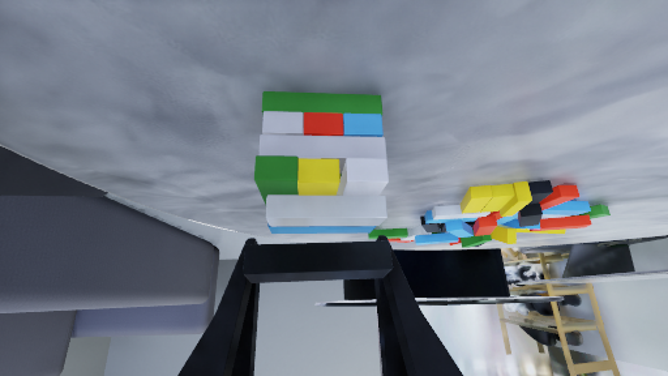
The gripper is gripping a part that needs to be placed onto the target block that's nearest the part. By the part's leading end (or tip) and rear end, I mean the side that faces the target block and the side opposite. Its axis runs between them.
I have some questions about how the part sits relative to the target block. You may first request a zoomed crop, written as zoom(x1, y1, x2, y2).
zoom(220, 120, 430, 330)
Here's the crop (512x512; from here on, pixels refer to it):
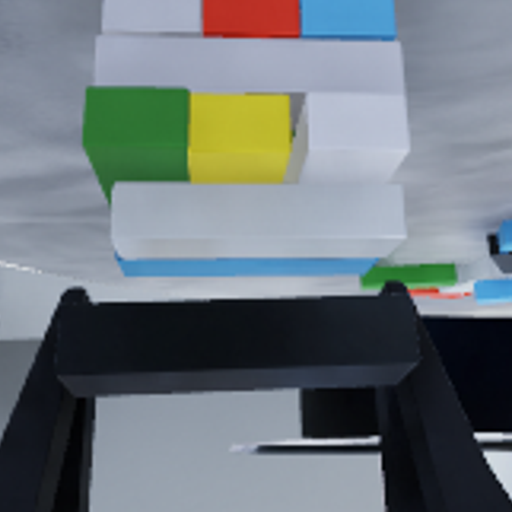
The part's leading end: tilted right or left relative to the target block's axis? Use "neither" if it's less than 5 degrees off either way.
neither
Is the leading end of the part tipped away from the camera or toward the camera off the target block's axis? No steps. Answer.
Away
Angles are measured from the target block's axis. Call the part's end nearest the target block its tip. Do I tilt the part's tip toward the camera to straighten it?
Yes.
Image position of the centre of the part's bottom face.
[238, 313]
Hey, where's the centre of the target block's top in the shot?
[238, 168]
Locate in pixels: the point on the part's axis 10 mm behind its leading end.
[239, 379]
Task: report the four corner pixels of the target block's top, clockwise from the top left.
[185, 151], [294, 151], [284, 183], [188, 183]
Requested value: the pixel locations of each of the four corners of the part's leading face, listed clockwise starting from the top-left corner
[59, 302], [412, 292], [390, 323], [78, 333]
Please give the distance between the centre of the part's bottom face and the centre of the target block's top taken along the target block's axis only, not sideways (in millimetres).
23.7
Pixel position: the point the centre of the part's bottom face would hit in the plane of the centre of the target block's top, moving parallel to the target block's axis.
[236, 168]
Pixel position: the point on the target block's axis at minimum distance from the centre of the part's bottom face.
[240, 313]
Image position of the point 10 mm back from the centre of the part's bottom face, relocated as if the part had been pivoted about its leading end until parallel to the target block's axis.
[238, 381]
